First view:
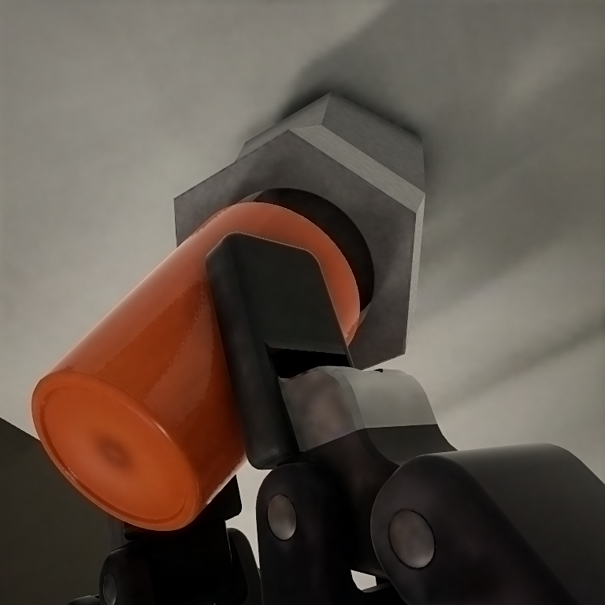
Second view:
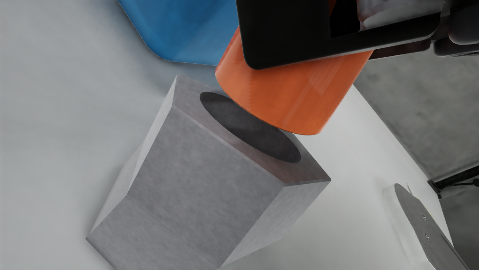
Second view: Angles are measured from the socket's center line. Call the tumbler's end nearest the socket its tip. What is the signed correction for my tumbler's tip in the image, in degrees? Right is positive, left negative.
-3°
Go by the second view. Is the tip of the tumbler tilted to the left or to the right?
The tip is tilted to the right.
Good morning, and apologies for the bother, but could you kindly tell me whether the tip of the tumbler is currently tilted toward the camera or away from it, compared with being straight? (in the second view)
Away
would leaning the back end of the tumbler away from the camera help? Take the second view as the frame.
yes
